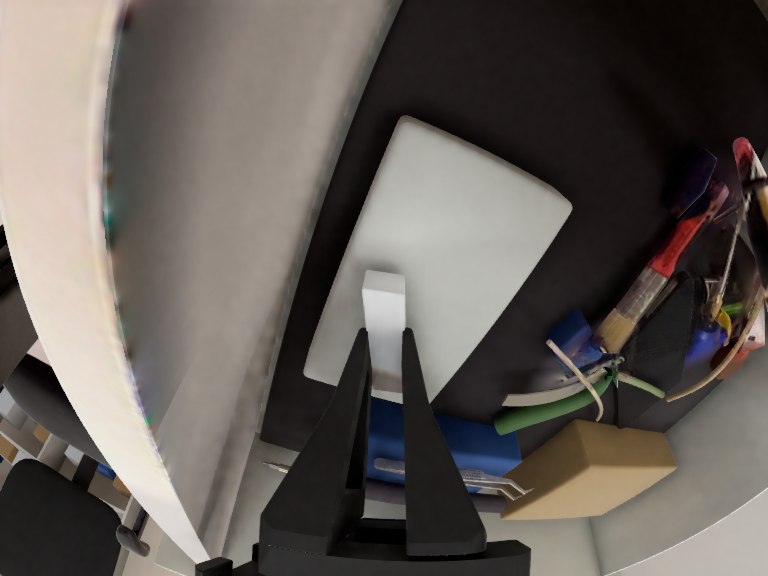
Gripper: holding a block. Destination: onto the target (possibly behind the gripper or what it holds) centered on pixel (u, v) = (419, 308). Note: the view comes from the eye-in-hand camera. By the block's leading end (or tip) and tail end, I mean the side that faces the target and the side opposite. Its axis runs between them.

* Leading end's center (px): (388, 326)
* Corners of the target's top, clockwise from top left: (402, 121), (576, 208), (425, 411), (302, 377)
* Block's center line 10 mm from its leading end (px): (386, 343)
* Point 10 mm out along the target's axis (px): (419, 324)
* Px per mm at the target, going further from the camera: 1.9
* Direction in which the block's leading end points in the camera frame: [0.06, -0.56, 0.83]
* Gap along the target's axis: 5.1 mm
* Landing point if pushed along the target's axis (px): (388, 318)
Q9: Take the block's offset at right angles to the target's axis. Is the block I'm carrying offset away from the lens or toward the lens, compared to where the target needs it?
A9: It's offset away from the lens.
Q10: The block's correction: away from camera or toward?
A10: Toward the camera.
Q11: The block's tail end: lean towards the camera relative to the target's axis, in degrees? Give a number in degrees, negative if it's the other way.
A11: 1.2
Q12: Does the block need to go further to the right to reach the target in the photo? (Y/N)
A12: Y
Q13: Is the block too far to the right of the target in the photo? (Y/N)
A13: N
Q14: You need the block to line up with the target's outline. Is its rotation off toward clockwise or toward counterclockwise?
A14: It's off toward counterclockwise.
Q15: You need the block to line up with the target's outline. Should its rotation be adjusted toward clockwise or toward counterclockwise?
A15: It should be adjusted toward clockwise.
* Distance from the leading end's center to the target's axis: 13.6 mm
